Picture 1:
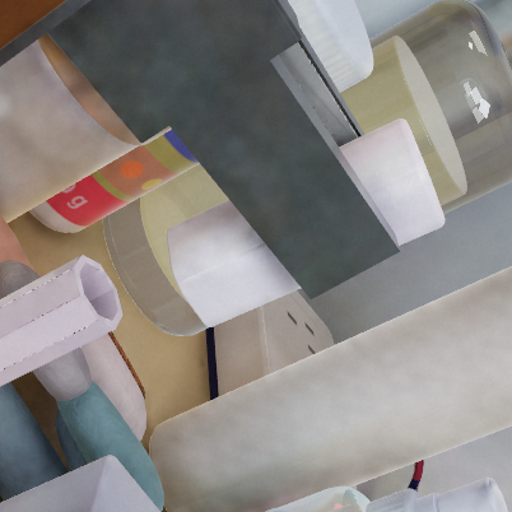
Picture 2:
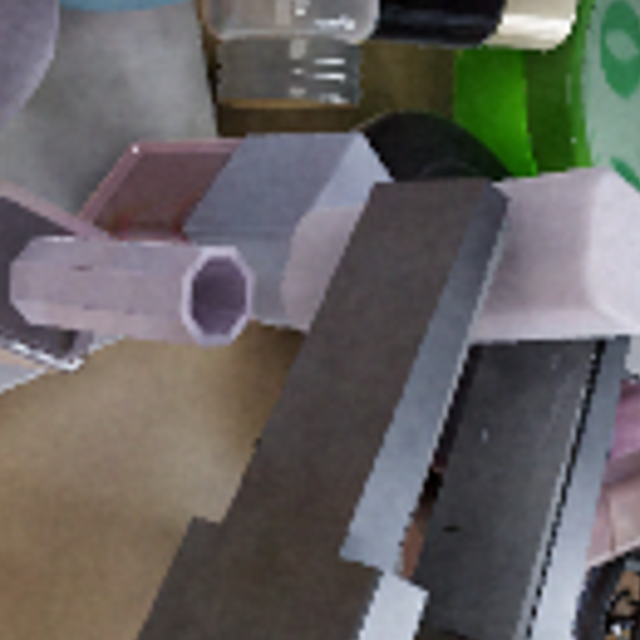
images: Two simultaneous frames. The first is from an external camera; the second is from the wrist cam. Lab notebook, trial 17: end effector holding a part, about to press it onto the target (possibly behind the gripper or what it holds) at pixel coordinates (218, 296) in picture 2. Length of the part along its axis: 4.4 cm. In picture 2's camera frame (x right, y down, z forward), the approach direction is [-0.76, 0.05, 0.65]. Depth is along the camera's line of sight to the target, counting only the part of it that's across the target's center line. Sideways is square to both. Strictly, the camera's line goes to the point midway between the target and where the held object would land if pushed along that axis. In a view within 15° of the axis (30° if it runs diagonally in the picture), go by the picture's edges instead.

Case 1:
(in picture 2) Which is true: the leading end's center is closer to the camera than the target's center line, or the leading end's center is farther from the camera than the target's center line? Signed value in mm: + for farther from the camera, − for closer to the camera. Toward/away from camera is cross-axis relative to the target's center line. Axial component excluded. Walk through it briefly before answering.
Picture 2: leading end at [328, 280], target at [218, 296]
Picture 1: leading end at [188, 278], target at [99, 291]
Let g be the gap along the axis, d the offset away from picture 2's camera, and s the offset downward in picture 2
s ≈ -3.4 mm
In picture 2 it looks 14.0 mm out along the axis: 0.69 g + 0.73 d + 0.01 s = 14.0
In picture 1 it looks 14.9 mm out along the axis: 0.9 g - 0.24 d - 0.36 s = 14.9
Solving: g = 16.2 mm, d = 3.9 mm
Final answer: +3.9

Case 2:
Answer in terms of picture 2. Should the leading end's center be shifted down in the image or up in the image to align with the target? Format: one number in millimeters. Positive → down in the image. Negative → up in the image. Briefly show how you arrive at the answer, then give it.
Leading end at [328, 280], target at [218, 296]
Gap along the axis ≈ 16.3 mm
Pushed straight on, it lands at [241, 273]
Its miss has a component of 25.0 px up in the image
Scale that way ≈ 7.32 px/mm
Offset = 25.0 / 7.32 = 3.4 mm
Final answer: +3.4

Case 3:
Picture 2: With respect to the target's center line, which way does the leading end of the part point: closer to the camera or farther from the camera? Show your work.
If it were straight, the part would be seen about 49° from end-on
It's seen about 47° from end-on
Its back end leans 49 - 47 = 2° closer to the camera, so its leading end points farther from the camera
Final answer: Farther
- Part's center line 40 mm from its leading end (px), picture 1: [405, 180]
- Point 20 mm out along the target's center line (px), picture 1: [191, 242]
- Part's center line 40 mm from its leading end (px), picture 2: [598, 252]
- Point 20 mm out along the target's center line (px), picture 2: [327, 307]
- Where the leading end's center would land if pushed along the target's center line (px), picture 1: [113, 316]
